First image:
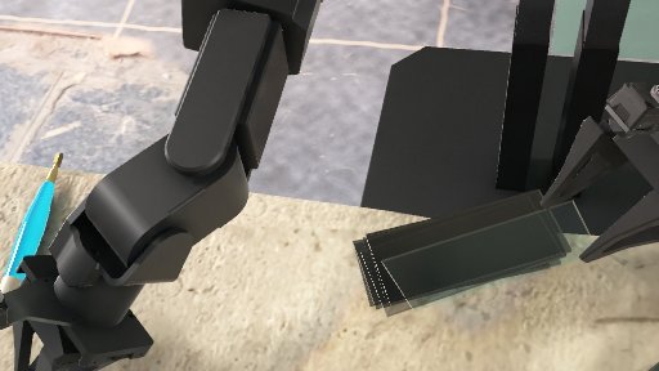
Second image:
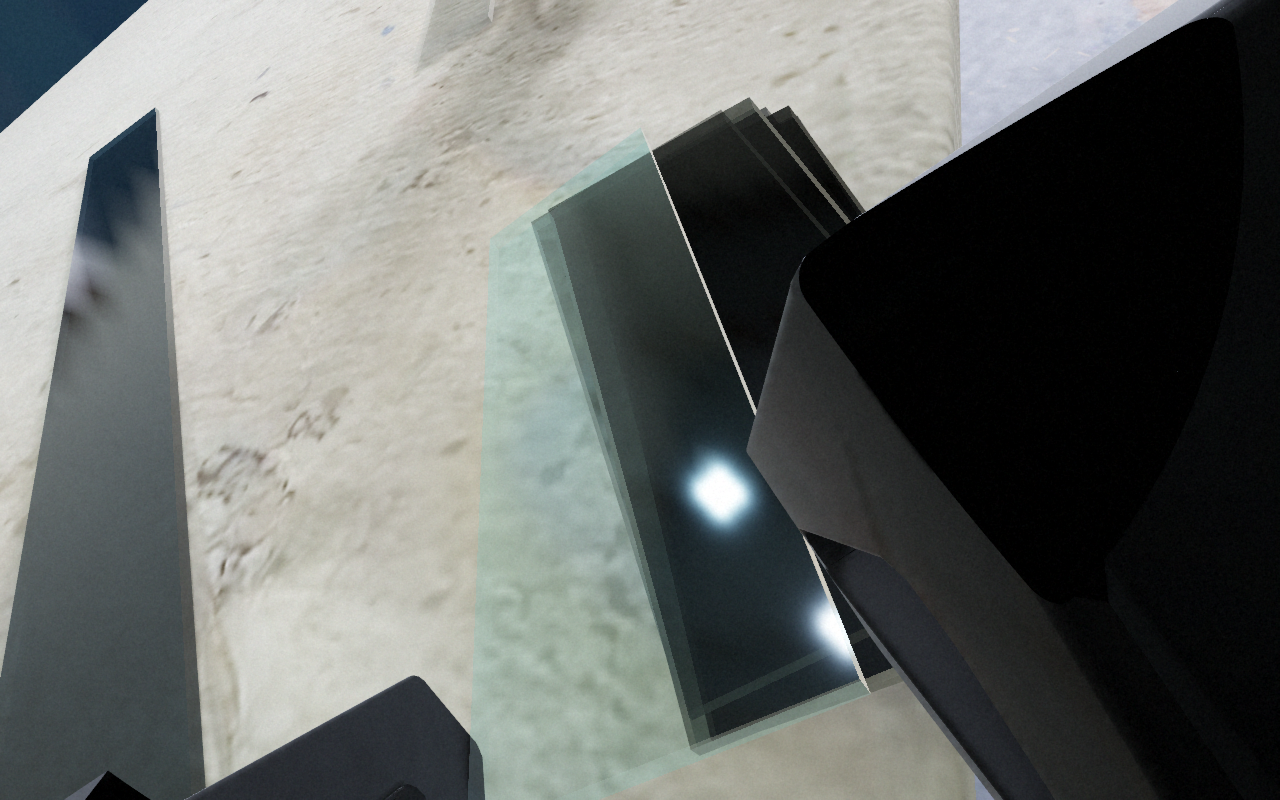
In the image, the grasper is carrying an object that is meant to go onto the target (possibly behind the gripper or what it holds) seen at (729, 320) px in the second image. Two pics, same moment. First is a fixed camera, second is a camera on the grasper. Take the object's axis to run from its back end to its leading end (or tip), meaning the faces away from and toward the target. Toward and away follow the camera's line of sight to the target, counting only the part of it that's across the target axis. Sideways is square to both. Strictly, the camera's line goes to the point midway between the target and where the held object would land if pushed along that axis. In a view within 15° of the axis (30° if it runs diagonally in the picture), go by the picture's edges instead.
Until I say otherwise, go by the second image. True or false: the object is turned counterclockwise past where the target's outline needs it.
False
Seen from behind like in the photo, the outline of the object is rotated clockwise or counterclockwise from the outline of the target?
clockwise
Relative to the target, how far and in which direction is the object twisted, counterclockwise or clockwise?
It's twisted 2° clockwise.
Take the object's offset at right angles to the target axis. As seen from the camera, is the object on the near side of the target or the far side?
near
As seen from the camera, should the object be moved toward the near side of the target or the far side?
far
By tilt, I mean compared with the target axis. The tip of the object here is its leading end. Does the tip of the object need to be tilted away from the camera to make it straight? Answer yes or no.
yes
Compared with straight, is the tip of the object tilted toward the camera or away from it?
The tip is tilted 7° toward the camera.
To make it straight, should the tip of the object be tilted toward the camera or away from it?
The tip should be tilted 7° away from the camera.
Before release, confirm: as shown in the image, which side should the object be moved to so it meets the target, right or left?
Right
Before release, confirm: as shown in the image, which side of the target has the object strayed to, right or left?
Left
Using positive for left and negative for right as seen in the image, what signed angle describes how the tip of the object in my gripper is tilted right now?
-2°
